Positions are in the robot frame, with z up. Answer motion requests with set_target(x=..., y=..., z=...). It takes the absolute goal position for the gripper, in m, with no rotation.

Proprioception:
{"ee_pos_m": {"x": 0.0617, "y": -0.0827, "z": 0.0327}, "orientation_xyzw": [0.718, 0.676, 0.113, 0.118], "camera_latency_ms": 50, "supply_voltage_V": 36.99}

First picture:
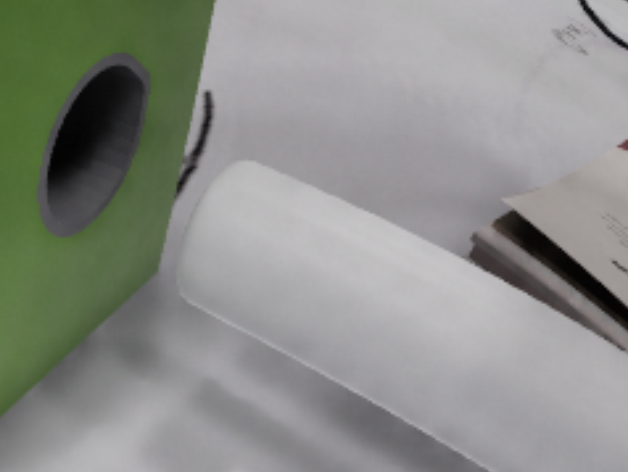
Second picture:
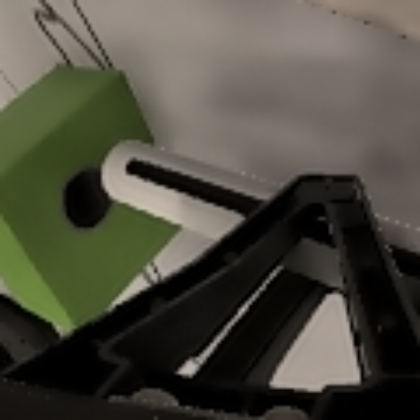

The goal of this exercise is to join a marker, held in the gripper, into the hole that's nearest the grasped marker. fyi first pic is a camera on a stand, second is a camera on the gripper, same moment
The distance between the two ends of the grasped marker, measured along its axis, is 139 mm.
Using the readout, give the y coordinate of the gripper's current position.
-0.0827 m

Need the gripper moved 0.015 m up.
set_target(x=0.0617, y=-0.0827, z=0.0477)
